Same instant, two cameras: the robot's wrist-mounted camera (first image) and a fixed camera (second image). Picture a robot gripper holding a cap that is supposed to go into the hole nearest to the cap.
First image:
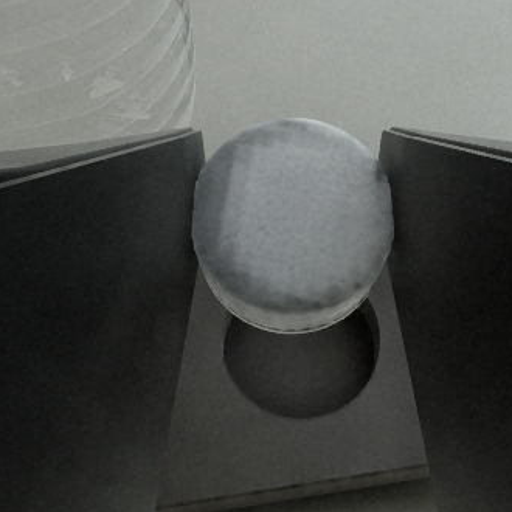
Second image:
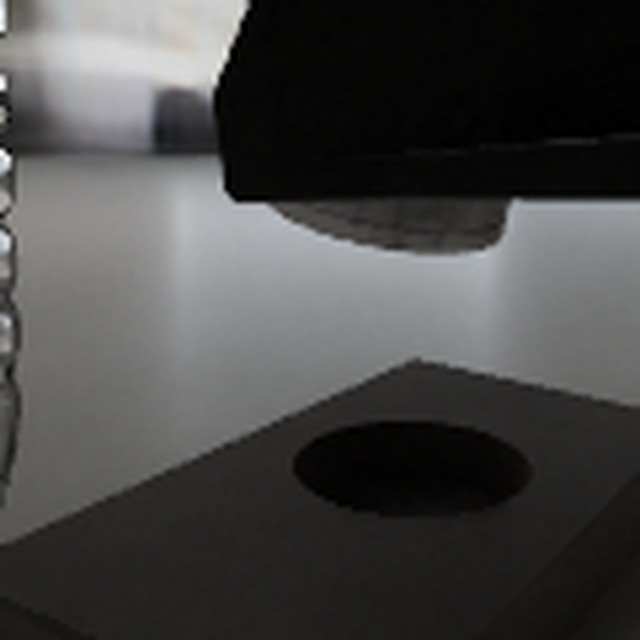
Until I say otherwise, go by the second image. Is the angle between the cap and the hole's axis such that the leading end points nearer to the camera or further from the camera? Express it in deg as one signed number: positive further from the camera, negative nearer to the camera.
8
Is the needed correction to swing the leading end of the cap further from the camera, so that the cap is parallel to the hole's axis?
no
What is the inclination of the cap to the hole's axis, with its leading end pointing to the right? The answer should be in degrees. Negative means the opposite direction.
-8
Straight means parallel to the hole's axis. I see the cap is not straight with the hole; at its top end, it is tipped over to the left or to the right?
It is tipped to the right.
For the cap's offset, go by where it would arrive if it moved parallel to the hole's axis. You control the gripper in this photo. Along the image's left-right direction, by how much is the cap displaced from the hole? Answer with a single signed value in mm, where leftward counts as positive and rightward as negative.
+4.6 mm
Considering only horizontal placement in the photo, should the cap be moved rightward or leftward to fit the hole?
It should be moved rightward.
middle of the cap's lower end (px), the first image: [292, 237]
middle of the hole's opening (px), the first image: [300, 334]
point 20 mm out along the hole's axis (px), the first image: [305, 291]
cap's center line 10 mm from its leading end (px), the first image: [293, 217]
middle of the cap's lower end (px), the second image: [385, 210]
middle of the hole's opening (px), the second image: [413, 463]
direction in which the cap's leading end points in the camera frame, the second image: [-0.20, 0.91, 0.37]
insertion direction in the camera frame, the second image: [-0.06, 0.96, 0.26]
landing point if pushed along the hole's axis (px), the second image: [377, 461]
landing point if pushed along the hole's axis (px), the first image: [287, 314]
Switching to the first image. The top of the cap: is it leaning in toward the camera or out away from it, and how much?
In toward the camera, 11 degrees
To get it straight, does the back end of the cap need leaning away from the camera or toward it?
Away from the camera
